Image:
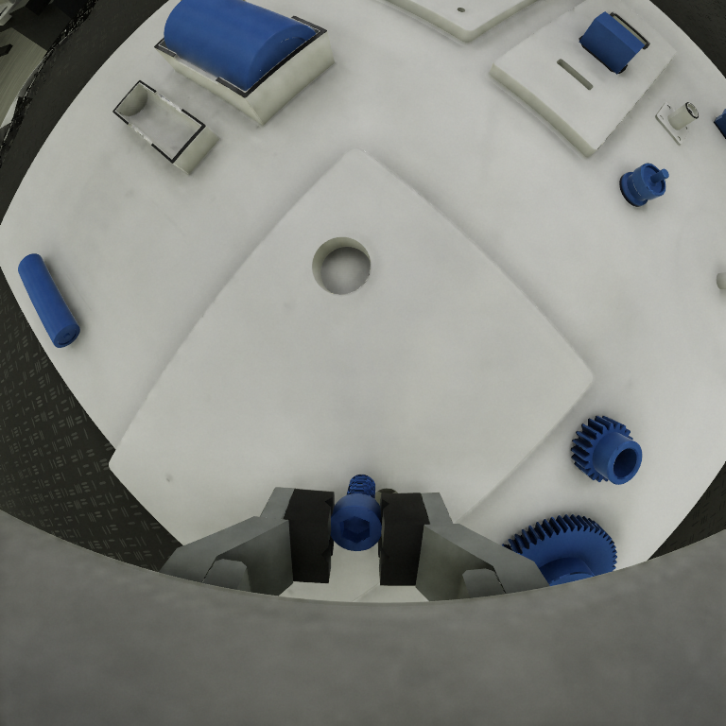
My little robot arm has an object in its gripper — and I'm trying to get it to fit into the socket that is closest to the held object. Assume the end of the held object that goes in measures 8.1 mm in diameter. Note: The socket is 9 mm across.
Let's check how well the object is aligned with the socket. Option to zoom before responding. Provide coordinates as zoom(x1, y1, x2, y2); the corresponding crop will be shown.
zoom(310, 420, 440, 550)
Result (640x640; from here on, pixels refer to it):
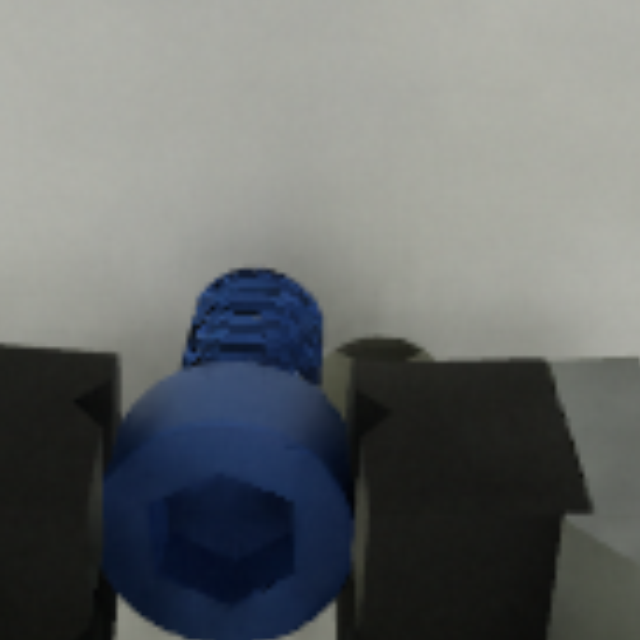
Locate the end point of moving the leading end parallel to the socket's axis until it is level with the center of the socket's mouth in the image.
(260, 314)
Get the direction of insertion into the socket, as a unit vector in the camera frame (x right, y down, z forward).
[0.07, -0.11, 0.99]
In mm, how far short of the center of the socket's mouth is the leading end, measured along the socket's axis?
1 mm
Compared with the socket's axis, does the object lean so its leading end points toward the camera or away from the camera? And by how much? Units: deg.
Away, 4 degrees
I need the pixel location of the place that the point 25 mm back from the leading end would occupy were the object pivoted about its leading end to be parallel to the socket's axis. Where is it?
(222, 541)
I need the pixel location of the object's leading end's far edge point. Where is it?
(254, 384)
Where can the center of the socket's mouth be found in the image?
(378, 400)
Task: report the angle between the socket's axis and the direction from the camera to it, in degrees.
29 degrees
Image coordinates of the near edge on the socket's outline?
(385, 338)
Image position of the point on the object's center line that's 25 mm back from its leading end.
(228, 511)
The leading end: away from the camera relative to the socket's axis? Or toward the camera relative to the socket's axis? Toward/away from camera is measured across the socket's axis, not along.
Toward
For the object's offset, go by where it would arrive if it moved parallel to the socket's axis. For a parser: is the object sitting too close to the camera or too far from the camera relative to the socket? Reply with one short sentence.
It is too close to the camera.
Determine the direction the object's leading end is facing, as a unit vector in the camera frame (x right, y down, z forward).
[0.06, -0.04, 1.00]
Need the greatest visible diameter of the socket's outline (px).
141 px
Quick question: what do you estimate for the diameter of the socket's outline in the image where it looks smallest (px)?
119 px
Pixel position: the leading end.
(258, 325)
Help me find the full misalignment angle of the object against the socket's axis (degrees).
4 degrees
